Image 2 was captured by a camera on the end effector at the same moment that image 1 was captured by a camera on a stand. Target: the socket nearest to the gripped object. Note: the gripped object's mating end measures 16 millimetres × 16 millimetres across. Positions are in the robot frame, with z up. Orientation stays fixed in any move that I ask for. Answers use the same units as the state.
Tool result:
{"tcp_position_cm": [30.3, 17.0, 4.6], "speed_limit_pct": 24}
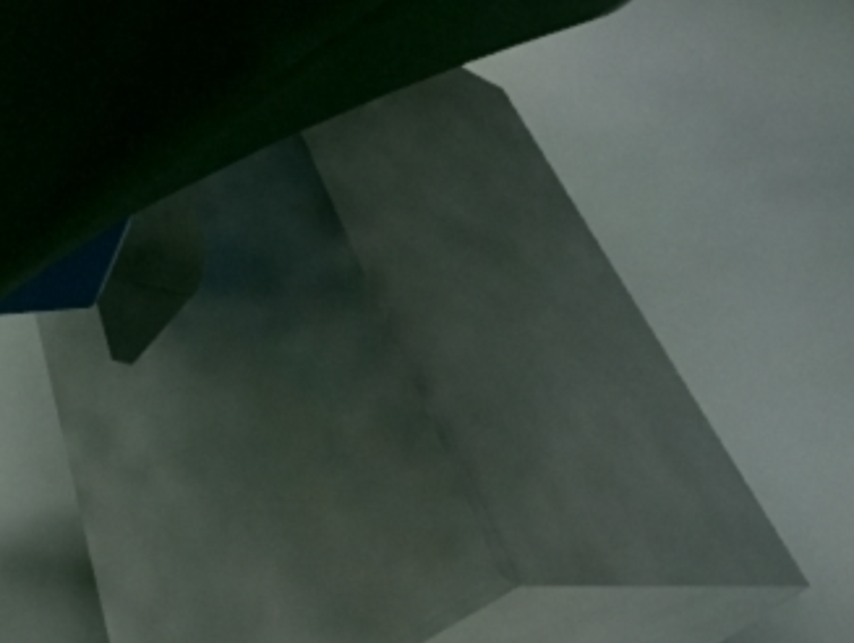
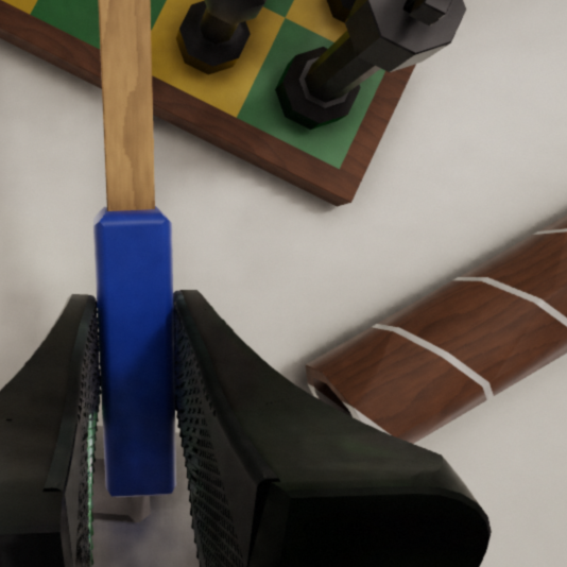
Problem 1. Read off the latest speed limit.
24%

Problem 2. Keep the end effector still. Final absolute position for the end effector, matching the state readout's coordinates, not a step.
[30.3, 17.0, 4.6]
